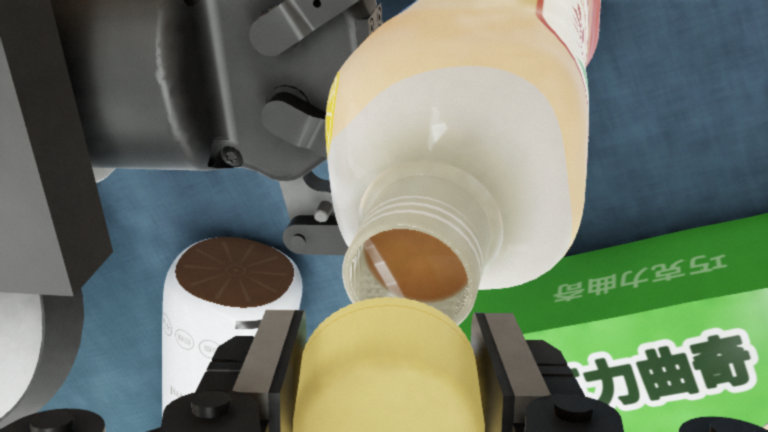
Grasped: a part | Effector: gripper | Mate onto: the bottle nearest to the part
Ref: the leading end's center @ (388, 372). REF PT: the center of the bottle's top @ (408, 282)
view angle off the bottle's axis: 36°

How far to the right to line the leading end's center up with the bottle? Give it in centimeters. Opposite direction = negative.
-0.2

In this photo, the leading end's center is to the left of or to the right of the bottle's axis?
right

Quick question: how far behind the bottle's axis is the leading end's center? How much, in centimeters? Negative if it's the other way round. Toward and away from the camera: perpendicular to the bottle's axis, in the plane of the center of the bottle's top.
0.7
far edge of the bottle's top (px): (390, 333)

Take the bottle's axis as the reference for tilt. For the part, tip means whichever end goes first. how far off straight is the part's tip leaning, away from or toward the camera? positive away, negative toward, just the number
+8°

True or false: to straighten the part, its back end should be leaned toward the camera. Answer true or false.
false
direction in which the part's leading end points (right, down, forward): [0.00, -0.42, 0.91]

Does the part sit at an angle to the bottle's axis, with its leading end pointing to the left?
yes

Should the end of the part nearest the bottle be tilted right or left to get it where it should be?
right
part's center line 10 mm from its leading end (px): (388, 408)
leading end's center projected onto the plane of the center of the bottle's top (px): (408, 314)
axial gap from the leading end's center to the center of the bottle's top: 1.7 cm
